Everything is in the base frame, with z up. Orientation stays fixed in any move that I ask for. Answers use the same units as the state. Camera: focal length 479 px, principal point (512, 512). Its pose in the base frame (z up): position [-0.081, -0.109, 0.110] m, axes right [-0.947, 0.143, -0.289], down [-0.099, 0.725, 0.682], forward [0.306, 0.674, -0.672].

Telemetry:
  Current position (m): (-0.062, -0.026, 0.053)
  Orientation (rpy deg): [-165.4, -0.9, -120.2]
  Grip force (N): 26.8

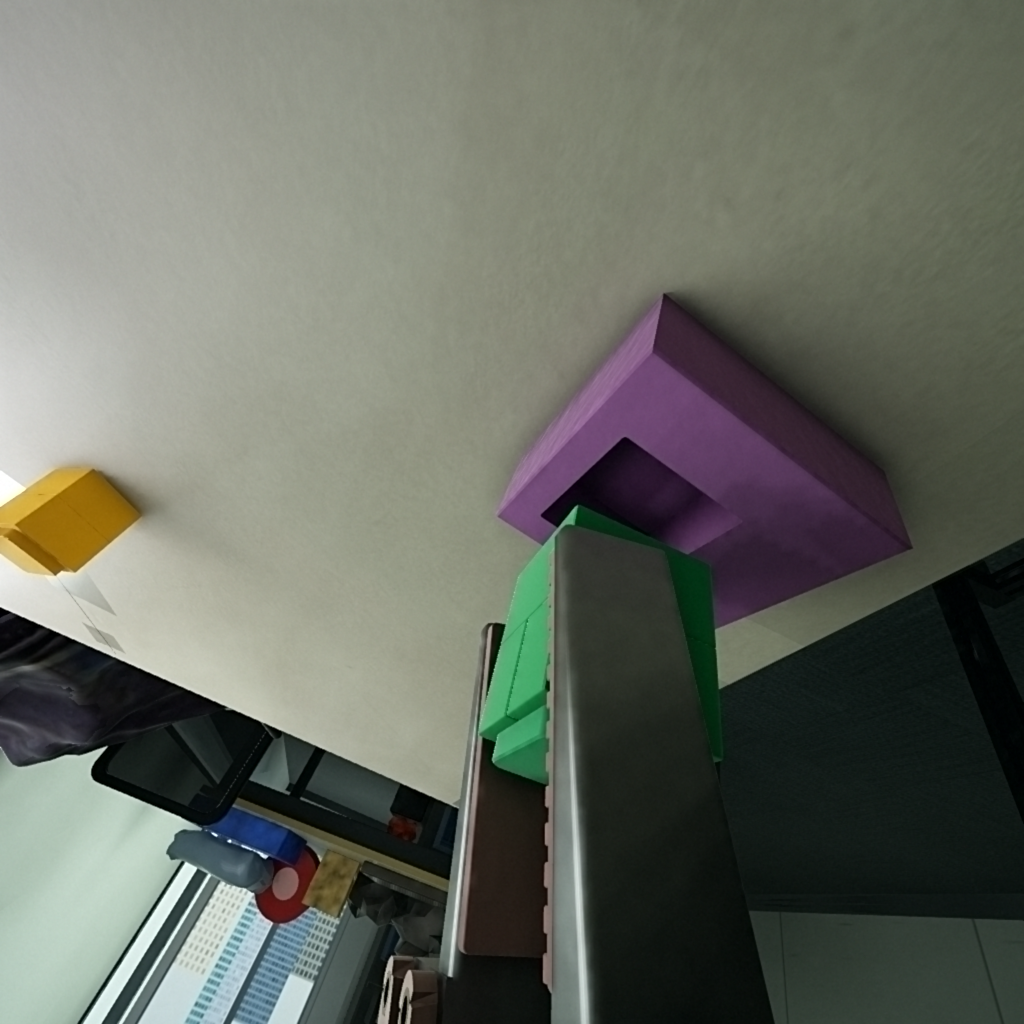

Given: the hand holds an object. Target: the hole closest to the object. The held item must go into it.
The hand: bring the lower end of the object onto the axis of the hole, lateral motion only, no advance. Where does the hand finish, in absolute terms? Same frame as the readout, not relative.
(-0.066, -0.031, 0.053)
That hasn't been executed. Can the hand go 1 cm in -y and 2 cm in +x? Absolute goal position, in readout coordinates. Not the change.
(-0.042, -0.036, 0.053)
